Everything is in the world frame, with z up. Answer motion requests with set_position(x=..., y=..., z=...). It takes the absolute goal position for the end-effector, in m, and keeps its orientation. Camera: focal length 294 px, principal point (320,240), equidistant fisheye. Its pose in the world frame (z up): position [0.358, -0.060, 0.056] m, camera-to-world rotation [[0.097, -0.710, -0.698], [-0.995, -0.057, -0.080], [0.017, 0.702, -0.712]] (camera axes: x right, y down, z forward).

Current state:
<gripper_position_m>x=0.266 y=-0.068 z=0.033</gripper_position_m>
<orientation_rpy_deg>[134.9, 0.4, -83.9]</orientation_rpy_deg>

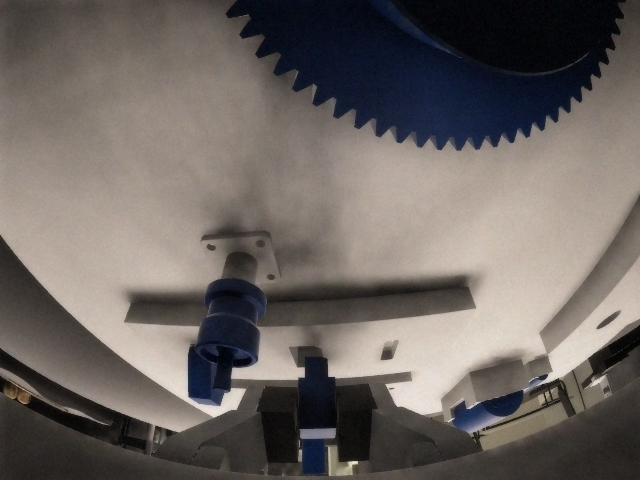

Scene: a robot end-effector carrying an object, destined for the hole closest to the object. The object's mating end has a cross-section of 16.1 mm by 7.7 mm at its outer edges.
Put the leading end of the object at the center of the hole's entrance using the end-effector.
set_position(x=0.269, y=-0.065, z=0.031)
